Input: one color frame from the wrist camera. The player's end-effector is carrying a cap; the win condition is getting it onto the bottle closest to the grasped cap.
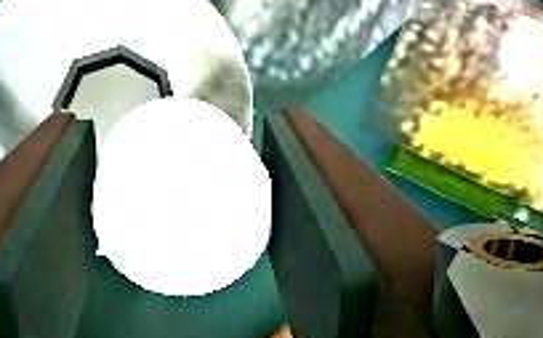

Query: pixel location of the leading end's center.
[177, 179]

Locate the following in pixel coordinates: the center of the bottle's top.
[116, 113]

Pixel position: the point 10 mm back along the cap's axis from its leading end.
[177, 195]

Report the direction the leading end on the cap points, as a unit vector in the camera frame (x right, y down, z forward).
[-0.02, -0.41, 0.91]

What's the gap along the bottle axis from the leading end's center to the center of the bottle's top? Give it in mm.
Hard to tell when looking along the axis: about 0 to 14 mm. A look from the side would settle it.

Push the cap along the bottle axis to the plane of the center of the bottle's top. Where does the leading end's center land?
[173, 177]

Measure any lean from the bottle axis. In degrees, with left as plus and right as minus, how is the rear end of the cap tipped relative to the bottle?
+4°

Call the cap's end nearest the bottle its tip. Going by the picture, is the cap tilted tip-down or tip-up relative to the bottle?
tip-up

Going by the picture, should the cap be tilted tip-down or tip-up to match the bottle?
tip-down

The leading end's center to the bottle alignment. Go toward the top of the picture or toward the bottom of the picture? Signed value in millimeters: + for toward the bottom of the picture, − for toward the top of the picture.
-11.6

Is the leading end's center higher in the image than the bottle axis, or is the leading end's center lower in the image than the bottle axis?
lower

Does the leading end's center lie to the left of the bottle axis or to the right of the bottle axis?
right

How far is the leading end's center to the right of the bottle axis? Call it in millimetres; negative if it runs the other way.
10.5

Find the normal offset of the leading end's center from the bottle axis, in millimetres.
15.6
